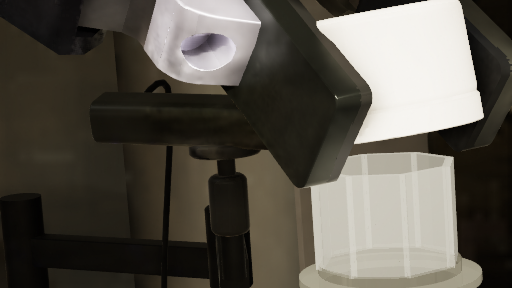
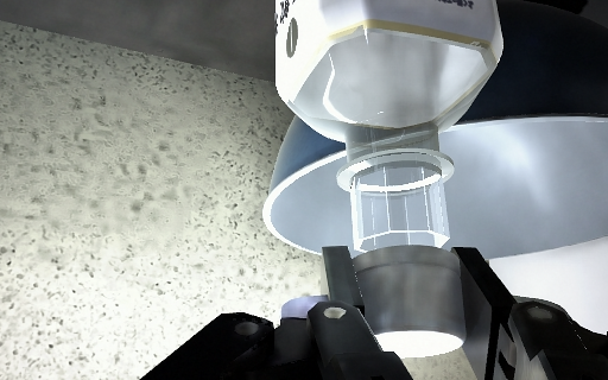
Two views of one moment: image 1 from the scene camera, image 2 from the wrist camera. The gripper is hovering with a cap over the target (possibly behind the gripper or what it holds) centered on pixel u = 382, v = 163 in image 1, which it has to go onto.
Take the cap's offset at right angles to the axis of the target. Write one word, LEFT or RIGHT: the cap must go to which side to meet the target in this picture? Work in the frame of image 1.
LEFT
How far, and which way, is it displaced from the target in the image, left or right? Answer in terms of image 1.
2 mm right
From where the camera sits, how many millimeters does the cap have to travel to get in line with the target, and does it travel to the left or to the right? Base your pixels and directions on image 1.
2 mm, to the left
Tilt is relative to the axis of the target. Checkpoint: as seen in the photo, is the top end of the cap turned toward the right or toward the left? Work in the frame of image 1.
left
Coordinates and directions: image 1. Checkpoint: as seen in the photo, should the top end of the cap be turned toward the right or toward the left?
right
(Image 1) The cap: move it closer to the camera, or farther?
Farther
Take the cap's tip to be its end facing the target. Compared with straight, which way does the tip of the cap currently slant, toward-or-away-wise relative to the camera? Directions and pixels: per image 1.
Toward the camera
